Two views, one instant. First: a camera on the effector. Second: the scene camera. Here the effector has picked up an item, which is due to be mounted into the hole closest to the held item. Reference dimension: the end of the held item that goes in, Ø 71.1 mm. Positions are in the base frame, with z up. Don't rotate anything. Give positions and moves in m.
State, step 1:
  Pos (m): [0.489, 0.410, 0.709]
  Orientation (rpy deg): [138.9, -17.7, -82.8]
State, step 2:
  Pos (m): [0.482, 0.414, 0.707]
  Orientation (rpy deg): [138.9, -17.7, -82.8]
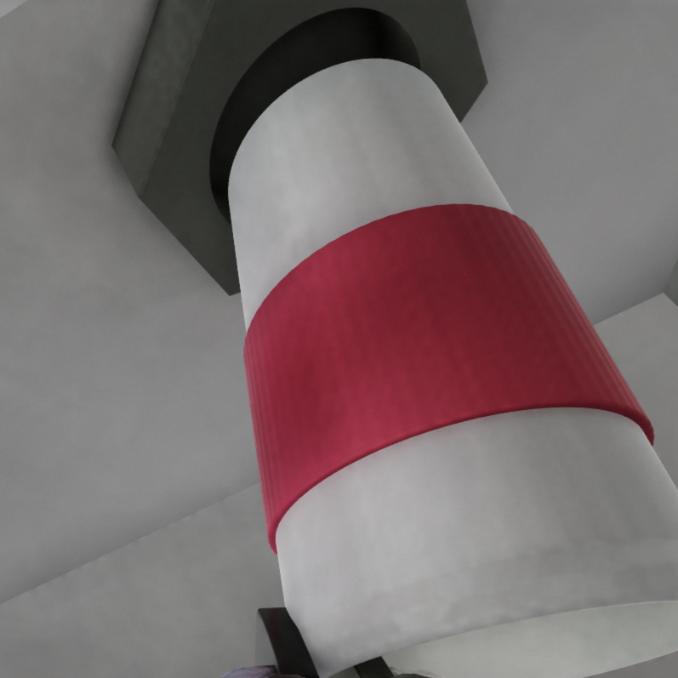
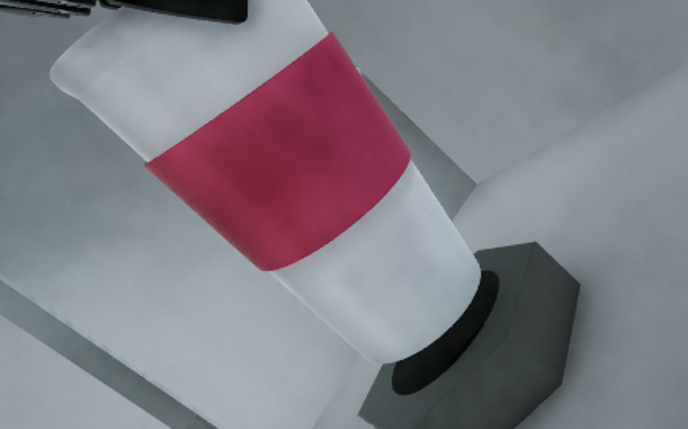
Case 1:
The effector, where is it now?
[0.482, 0.414, 0.707]
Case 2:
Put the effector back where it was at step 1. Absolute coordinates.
[0.489, 0.410, 0.709]
